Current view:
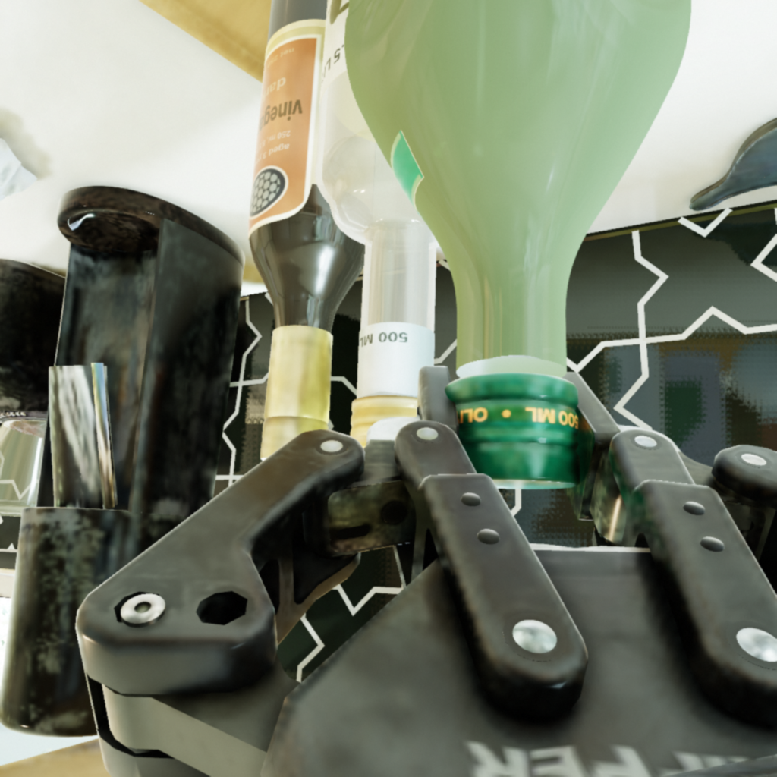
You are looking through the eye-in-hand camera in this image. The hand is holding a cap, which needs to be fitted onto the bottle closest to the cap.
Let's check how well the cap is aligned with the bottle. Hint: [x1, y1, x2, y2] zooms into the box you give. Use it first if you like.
[400, 270, 630, 500]
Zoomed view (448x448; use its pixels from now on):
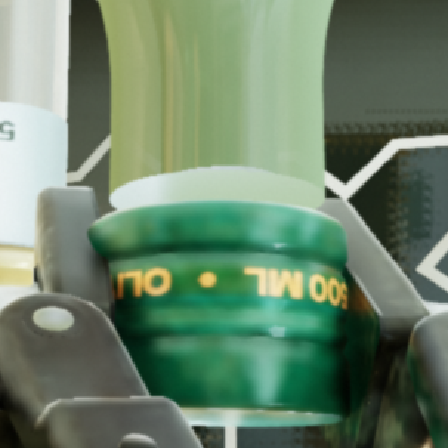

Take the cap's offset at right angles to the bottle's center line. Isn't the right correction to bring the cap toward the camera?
Yes

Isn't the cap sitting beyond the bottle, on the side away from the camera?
Yes

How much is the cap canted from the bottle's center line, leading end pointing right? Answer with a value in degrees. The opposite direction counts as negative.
0

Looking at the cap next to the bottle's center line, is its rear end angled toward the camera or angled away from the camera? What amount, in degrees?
Away, 2 degrees

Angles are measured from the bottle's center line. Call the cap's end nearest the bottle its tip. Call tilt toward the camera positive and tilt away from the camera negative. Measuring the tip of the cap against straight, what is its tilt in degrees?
+2°
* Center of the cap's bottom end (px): (214, 226)
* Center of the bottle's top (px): (216, 200)
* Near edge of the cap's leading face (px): (214, 196)
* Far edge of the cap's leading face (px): (214, 251)
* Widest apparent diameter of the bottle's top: 217 px
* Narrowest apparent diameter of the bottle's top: 56 px
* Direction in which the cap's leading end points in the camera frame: [0.04, -0.98, 0.21]
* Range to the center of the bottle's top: 15.3 cm
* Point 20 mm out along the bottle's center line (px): (216, 367)
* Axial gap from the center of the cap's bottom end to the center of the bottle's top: 2.3 mm
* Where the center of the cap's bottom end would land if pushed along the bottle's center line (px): (214, 208)
